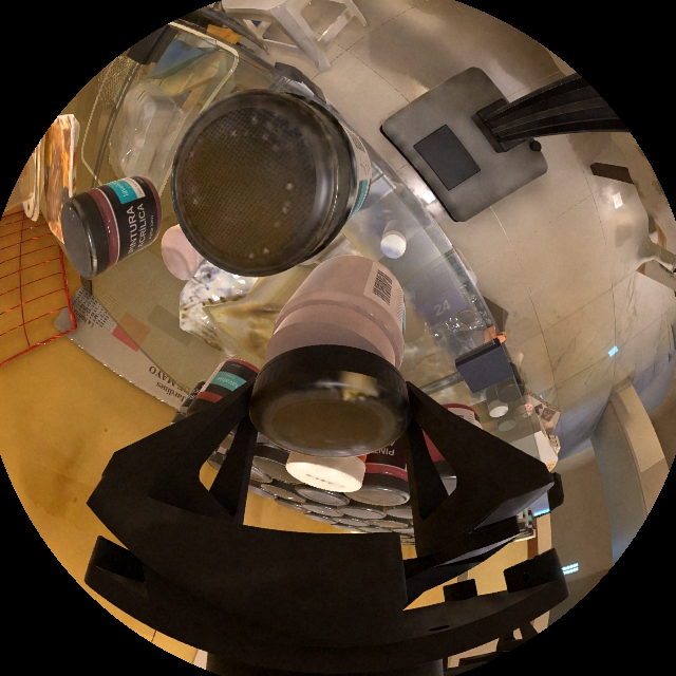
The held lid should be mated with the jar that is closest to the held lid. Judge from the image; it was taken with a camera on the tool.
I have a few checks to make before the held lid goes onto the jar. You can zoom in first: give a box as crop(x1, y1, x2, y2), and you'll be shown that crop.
crop(180, 240, 430, 490)
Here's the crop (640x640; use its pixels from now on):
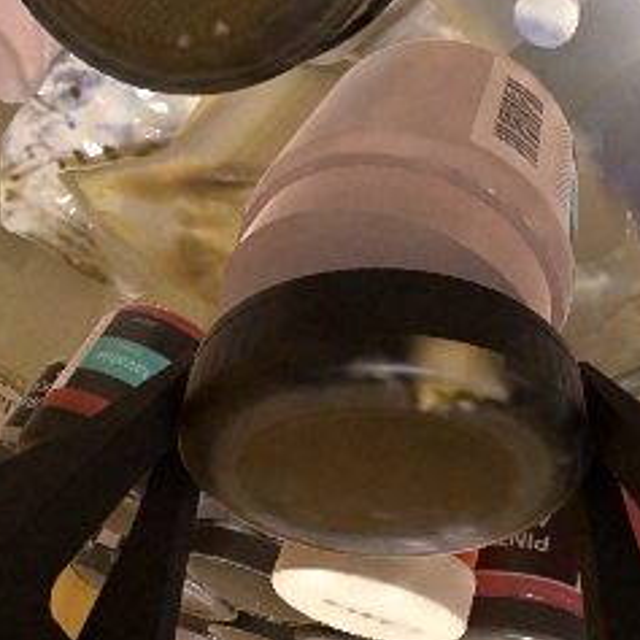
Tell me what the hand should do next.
Swing the held lid's tail end 13° left, pivoting on its leading end. Move the held lid 5.6 mm left and 4.6 mm toward the camera. Then guide it straight on.
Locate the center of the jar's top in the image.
[373, 350]
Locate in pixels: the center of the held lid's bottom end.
[385, 413]
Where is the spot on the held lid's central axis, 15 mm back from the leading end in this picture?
[382, 488]
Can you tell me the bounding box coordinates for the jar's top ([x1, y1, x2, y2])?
[219, 210, 544, 450]
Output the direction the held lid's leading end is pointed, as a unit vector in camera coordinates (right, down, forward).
[0.01, -0.65, 0.76]
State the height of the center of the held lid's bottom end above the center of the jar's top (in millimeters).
8.9 mm
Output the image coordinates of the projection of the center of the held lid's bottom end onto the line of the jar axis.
[360, 388]
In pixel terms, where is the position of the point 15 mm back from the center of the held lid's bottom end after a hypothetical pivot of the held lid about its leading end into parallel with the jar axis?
[362, 484]
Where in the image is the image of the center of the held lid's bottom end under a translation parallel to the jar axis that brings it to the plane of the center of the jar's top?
[397, 375]
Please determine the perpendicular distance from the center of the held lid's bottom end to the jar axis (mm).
7.2 mm
